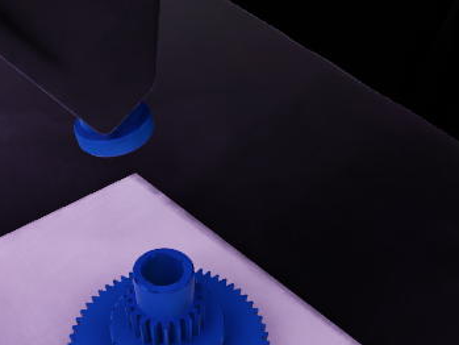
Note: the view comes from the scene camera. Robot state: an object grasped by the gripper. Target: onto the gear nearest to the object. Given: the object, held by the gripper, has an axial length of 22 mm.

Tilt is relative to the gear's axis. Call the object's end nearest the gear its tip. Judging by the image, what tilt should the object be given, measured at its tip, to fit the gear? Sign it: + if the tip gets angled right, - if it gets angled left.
-8°
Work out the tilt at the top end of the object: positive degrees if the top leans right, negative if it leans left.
-8°
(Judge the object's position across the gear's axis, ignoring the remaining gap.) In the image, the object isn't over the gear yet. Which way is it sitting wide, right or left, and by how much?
Left, 6.6 mm
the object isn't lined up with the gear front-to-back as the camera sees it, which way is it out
back, away from the camera
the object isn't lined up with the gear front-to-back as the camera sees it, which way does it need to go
forward, toward the camera
